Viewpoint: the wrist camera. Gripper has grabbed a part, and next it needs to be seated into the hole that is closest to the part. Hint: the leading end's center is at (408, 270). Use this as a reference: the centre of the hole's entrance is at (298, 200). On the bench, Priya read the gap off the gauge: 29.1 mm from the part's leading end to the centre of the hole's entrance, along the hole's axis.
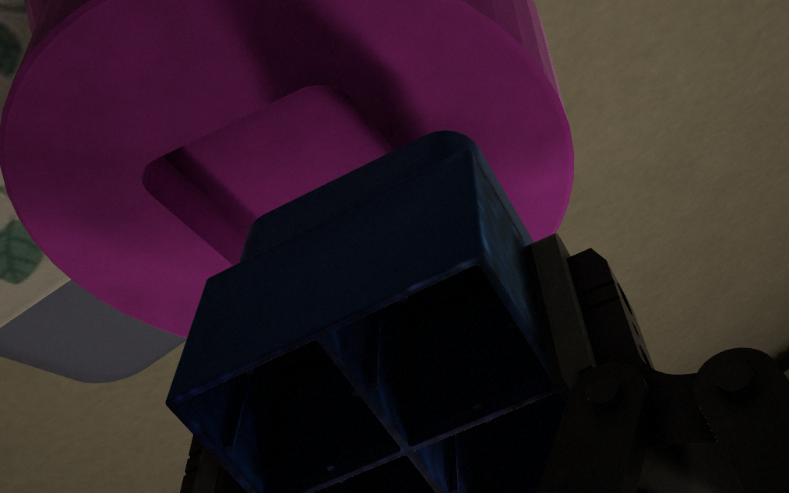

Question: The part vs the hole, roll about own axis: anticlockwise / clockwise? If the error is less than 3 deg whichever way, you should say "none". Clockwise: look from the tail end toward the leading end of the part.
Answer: none

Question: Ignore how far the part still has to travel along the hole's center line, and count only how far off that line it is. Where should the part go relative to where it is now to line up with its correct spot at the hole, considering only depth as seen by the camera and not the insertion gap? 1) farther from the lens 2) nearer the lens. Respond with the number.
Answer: 1

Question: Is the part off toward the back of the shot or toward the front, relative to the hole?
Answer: Toward the front

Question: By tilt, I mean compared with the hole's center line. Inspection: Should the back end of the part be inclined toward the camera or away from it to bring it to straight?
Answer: The back end should be inclined 15° away from the camera.

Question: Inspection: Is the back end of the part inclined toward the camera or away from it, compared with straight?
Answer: The back end is inclined 15° toward the camera.

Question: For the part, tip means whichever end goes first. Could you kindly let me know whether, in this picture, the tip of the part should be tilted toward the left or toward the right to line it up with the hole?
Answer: The tip should be tilted toward the left.

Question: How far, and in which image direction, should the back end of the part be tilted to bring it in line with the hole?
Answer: 3° to the right

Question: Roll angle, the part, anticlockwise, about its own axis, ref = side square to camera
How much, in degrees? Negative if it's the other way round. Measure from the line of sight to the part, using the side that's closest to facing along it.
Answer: 30
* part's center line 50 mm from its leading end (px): (407, 431)
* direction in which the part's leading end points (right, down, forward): [-0.02, -0.50, 0.87]
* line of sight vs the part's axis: 36 deg
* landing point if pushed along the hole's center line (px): (403, 180)
